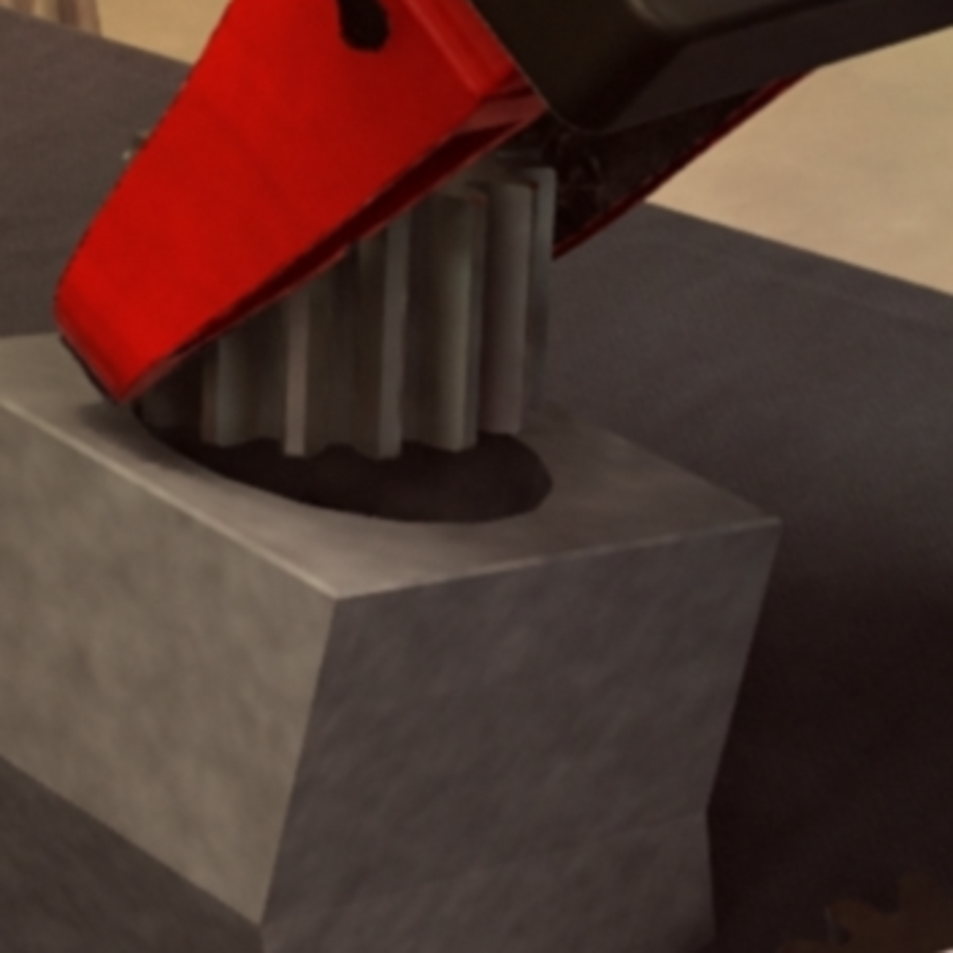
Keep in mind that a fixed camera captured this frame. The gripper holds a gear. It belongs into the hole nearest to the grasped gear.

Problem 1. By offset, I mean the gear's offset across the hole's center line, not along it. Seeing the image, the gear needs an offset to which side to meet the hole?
The right
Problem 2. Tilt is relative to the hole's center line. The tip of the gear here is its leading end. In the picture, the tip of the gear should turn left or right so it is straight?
left
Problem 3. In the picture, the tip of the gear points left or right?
right
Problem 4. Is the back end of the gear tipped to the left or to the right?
left
